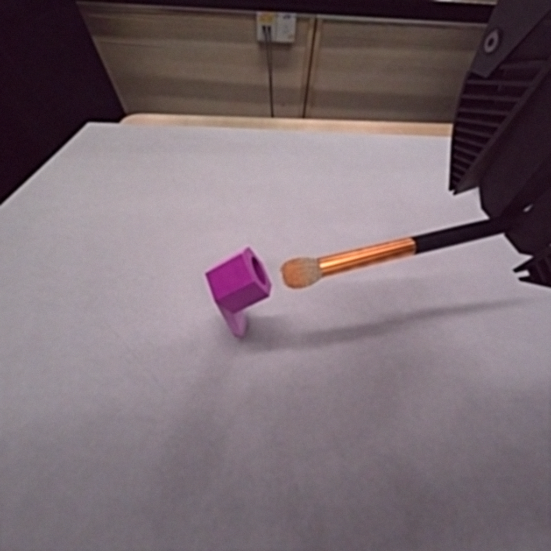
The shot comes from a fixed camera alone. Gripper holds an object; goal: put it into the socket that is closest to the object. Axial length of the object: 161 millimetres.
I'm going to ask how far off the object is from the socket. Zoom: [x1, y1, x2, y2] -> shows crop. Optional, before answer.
[210, 160, 400, 350]
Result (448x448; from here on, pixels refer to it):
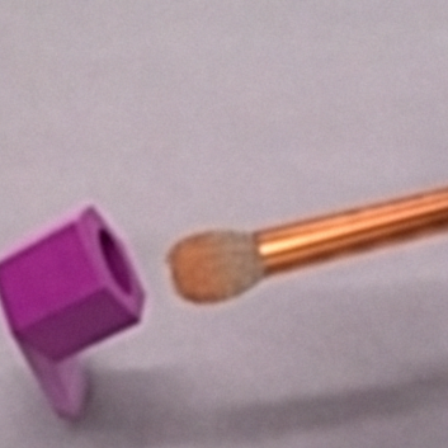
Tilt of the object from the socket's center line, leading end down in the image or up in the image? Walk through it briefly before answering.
Leading end at (165, 276)
30 mm back along its center line: (342, 234)
If it were straight, that would be at (342, 188)
The difference has a component of 45.0 px down in the image
At about 6.34 px/mm, that's 45.0 / 6.34 = 7.1 mm
Its tail end leans asin(7.1 / 30) = 14° that way, so its leading end points up in the image
=> Up
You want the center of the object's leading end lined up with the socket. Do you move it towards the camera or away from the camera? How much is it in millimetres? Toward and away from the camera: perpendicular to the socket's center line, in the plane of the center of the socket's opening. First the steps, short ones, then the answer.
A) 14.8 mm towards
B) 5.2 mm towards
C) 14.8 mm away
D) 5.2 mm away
Leading end at (165, 276), socket at (115, 261)
Gap along the axis ≈ 7.9 mm
Pushed straight in, it lands at (124, 296)
Its miss has a component of 8.6 px towards the camera
Scale that way ≈ 1.66 px/mm
Offset = 8.6 / 1.66 = 5.2 mm
=> D
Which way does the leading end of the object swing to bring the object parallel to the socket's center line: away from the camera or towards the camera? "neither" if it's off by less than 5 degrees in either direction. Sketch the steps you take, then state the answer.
If it were straight, the object would be seen about 79° from end-on
It's seen about 93° from end-on
Its tail end leans 93 - 79 = 14° away from the camera, so its leading end points towards the camera
=> Away
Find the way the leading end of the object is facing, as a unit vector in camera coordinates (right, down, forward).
[-0.97, 0.23, -0.03]
